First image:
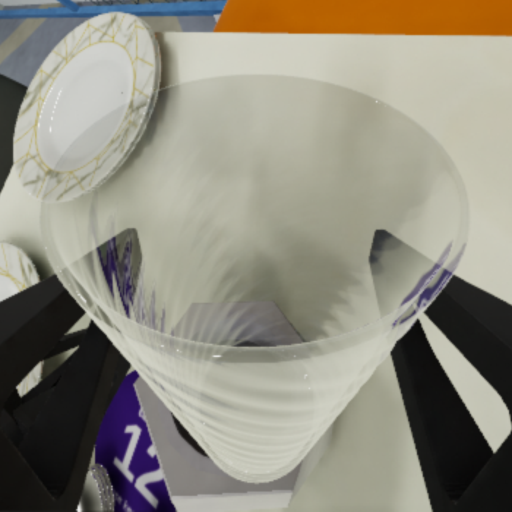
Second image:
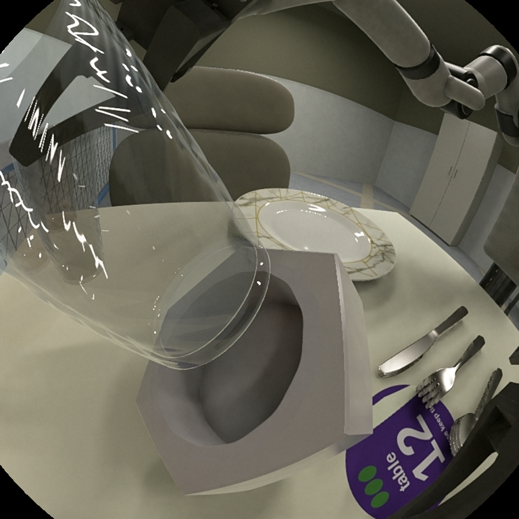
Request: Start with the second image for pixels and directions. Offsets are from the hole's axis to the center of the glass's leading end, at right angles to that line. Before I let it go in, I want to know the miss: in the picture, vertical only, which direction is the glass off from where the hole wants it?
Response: Up

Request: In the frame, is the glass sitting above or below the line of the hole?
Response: Above

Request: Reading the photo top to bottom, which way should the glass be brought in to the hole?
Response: Toward the bottom

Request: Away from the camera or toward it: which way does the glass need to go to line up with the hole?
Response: toward

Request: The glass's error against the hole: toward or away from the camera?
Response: Away
